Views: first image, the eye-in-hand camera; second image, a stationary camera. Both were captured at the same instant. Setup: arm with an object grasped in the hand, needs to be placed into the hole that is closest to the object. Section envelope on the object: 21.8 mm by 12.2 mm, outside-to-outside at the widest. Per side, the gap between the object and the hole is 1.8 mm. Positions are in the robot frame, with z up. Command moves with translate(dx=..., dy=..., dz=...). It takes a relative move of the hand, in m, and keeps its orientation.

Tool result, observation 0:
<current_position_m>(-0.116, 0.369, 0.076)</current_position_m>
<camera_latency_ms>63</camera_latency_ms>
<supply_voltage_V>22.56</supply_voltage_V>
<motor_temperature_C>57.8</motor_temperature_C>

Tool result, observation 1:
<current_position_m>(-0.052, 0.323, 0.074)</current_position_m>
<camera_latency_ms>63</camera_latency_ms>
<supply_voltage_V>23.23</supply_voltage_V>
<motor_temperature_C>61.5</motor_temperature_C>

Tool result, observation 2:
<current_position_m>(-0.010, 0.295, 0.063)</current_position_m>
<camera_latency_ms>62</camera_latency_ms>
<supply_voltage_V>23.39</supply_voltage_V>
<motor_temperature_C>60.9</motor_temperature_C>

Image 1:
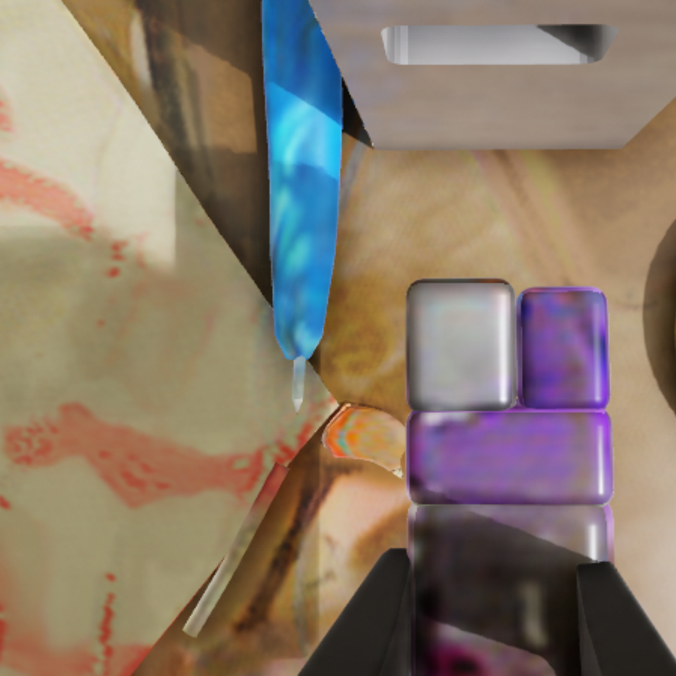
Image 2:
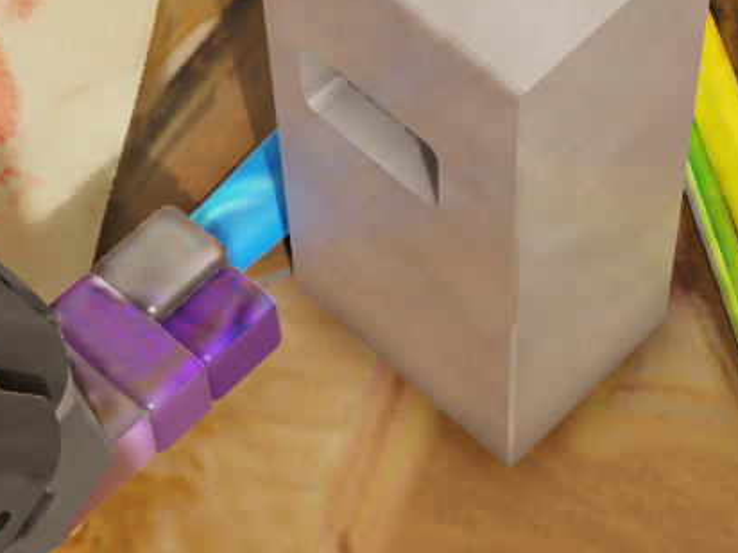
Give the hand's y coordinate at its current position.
0.295
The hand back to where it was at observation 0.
translate(dx=-0.106, dy=0.074, dz=0.013)
